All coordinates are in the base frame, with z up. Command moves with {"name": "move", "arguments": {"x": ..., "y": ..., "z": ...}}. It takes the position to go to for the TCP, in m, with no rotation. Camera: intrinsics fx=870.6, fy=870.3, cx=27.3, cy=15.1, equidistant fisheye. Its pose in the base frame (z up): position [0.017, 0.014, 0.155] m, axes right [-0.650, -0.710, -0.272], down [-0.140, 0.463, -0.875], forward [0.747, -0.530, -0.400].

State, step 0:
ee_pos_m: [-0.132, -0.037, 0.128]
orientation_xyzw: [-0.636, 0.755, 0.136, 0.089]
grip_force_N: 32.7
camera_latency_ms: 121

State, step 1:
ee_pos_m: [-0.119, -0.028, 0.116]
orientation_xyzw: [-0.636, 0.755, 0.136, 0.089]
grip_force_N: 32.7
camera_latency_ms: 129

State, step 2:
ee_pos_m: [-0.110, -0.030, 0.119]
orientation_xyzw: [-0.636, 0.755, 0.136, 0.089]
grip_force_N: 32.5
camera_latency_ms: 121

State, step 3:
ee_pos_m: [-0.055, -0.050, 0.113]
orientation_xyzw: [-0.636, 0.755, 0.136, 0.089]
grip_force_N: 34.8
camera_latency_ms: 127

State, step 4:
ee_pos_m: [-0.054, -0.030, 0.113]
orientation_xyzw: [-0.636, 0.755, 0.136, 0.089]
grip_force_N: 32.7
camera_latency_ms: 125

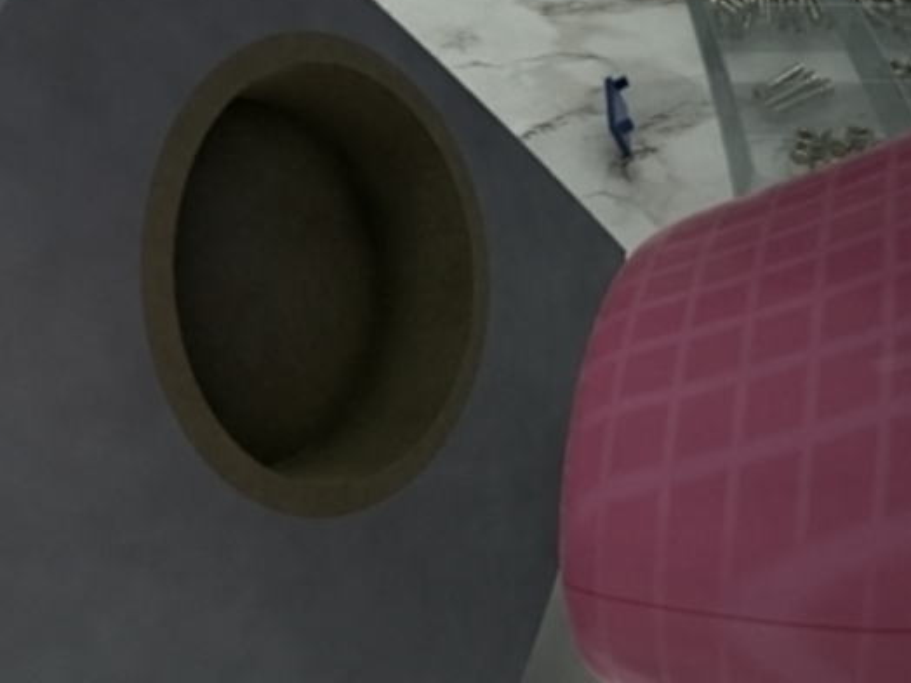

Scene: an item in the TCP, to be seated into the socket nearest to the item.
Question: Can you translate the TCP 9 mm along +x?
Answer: {"name": "move", "arguments": {"x": -0.045, "y": -0.030, "z": 0.113}}
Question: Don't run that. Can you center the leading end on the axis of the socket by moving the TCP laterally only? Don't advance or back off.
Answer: {"name": "move", "arguments": {"x": -0.044, "y": -0.036, "z": 0.131}}
